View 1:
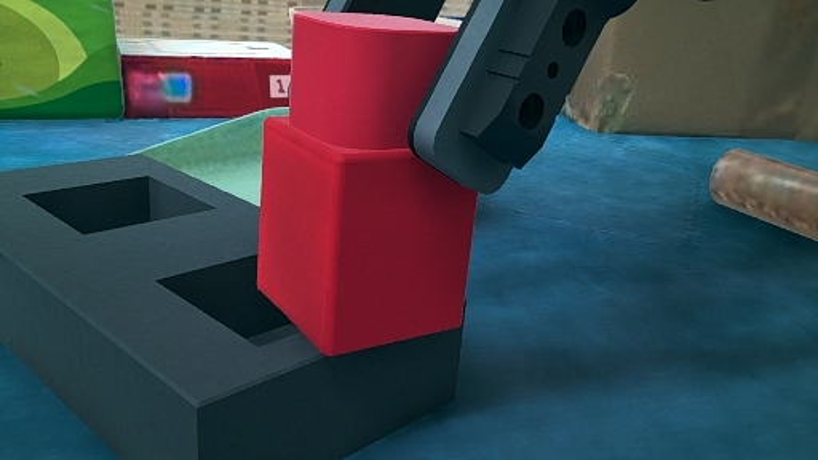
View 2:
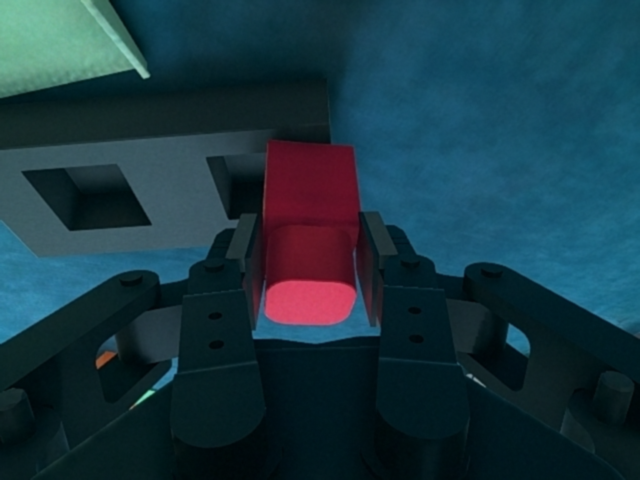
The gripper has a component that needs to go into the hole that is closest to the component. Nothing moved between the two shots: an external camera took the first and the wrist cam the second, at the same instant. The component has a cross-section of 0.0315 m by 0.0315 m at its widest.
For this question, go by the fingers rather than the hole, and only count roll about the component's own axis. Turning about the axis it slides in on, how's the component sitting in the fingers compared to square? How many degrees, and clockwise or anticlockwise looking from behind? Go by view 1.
8 degrees clockwise
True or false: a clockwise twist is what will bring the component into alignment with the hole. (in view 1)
False
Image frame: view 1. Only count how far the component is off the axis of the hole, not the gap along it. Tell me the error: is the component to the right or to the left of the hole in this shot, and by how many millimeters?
To the right, 16.9 millimeters
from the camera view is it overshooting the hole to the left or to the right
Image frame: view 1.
to the right
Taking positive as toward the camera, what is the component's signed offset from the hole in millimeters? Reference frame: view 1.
+9.0 mm
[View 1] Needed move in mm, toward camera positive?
-9.0 mm
